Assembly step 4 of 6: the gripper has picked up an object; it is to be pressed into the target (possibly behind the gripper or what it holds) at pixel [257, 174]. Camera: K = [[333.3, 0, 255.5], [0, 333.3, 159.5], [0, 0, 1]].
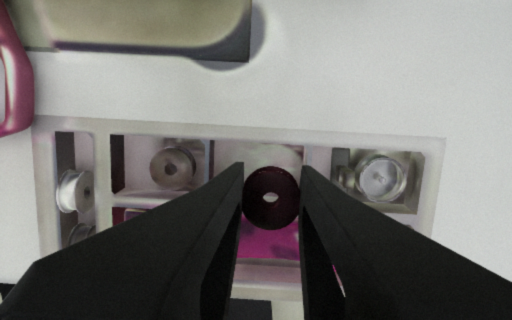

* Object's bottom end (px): (270, 194)
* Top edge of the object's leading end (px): (270, 165)
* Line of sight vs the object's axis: 16.0°
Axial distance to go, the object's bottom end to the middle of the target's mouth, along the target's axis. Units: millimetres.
Unclear when looking along the axis: about 24 to 40 mm. A side view would settle it.
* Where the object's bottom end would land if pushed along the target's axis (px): (269, 174)
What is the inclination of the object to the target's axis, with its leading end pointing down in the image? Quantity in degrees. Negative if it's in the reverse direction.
0.5
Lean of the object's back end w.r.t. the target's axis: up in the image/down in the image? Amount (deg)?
0.5° up
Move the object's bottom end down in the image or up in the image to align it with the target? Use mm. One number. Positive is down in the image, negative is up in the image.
0.2
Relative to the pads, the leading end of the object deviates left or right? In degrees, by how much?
0.6° left
